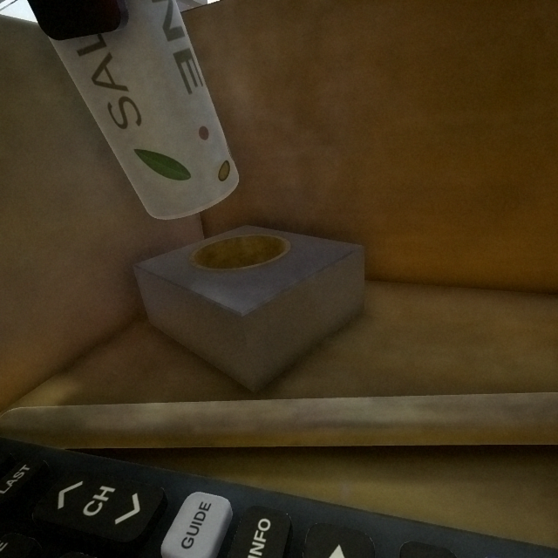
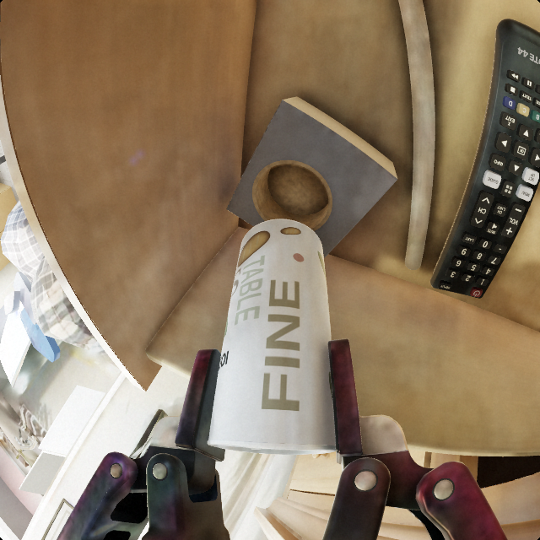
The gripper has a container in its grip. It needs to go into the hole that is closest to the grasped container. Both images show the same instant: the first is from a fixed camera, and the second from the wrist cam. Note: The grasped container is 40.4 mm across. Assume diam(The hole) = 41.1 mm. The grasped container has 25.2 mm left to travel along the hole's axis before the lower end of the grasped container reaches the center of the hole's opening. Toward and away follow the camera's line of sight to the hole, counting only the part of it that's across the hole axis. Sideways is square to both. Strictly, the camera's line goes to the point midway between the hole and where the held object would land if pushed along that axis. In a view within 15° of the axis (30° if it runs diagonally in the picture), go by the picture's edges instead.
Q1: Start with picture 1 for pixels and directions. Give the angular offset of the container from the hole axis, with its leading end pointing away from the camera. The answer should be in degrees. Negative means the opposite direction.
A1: 11.0
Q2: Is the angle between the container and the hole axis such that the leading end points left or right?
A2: right
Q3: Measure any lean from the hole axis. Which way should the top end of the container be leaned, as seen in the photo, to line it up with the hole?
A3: Right
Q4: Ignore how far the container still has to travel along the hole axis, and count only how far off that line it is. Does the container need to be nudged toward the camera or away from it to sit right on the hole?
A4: Toward it
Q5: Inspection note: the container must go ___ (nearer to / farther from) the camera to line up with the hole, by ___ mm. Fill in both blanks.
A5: Nearer to, 5.0 mm
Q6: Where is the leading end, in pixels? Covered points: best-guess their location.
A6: (195, 195)
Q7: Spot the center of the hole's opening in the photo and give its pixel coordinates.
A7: (240, 250)
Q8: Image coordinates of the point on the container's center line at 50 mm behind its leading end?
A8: (132, 59)
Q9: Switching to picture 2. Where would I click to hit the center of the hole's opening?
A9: (290, 199)
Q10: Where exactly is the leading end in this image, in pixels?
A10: (281, 249)
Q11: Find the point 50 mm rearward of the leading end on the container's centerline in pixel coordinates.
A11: (277, 340)
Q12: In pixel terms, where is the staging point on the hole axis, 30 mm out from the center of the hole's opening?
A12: (273, 227)
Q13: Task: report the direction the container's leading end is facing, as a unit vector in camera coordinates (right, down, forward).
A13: [0.06, -0.74, 0.68]
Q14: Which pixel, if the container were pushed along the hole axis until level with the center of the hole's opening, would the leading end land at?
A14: (294, 224)
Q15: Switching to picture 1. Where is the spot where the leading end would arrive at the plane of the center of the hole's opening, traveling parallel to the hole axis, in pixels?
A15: (206, 252)
